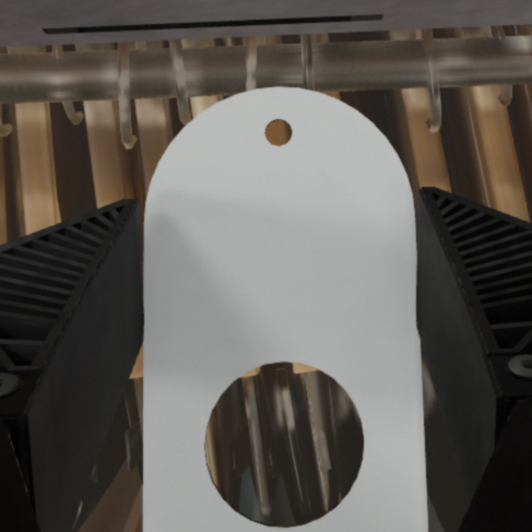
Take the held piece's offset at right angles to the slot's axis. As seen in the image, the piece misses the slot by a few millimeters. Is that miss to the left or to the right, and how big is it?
To the right, 11.4 mm
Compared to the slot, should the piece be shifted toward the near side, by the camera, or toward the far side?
Toward the near side, 2.3 mm.
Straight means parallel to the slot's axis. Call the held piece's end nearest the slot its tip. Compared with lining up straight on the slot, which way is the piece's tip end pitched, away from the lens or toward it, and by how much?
Toward the lens, 2.6°
